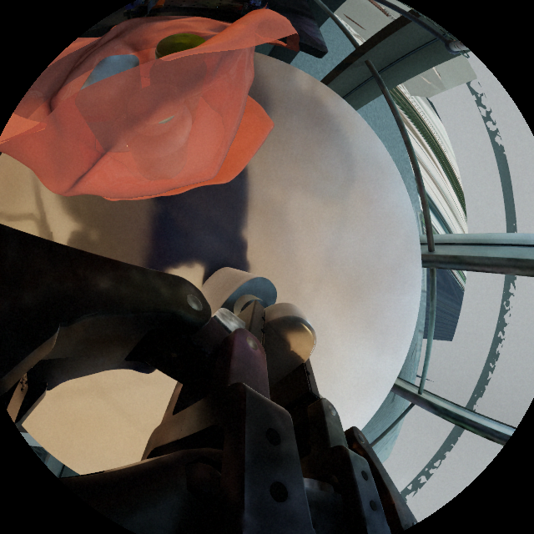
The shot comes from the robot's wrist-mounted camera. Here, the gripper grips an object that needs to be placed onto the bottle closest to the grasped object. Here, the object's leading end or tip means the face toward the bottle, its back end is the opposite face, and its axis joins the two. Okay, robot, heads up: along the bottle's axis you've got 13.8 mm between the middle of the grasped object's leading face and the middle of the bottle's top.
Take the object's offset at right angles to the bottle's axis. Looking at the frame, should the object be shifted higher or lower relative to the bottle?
Higher
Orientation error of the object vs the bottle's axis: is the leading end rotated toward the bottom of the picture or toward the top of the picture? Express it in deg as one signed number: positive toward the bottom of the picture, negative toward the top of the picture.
-1
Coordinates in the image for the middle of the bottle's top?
(255, 314)
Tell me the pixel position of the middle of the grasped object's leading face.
(267, 338)
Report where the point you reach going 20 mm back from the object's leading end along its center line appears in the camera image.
(268, 358)
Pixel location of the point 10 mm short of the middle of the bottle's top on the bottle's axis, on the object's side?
(262, 320)
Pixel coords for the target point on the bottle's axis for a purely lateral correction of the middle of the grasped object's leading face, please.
(265, 322)
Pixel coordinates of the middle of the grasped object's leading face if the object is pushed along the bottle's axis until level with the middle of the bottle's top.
(257, 329)
